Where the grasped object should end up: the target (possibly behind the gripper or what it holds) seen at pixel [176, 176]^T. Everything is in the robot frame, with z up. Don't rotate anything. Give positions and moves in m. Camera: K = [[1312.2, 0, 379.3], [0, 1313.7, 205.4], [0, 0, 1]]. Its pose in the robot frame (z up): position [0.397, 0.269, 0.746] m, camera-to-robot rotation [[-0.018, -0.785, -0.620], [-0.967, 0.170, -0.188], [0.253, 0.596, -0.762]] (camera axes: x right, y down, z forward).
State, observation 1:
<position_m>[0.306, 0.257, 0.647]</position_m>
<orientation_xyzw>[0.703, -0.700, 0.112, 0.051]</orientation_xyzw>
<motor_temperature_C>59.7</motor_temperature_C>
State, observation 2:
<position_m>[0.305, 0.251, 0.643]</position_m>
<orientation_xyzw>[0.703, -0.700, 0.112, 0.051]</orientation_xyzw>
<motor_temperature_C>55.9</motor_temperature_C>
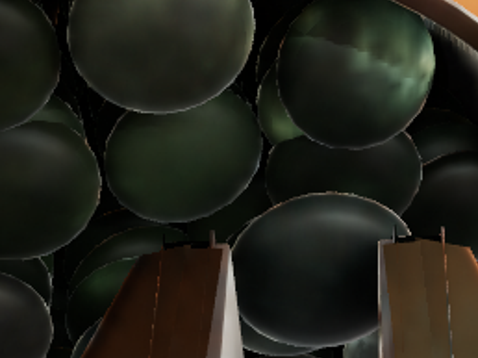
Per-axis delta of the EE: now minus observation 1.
[-0.001, -0.006, -0.004]
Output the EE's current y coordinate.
0.251
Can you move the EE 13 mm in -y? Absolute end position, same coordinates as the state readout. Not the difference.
[0.305, 0.238, 0.643]
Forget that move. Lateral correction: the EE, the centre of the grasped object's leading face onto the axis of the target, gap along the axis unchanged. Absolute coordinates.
[0.300, 0.264, 0.643]
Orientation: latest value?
[0.703, -0.700, 0.112, 0.051]
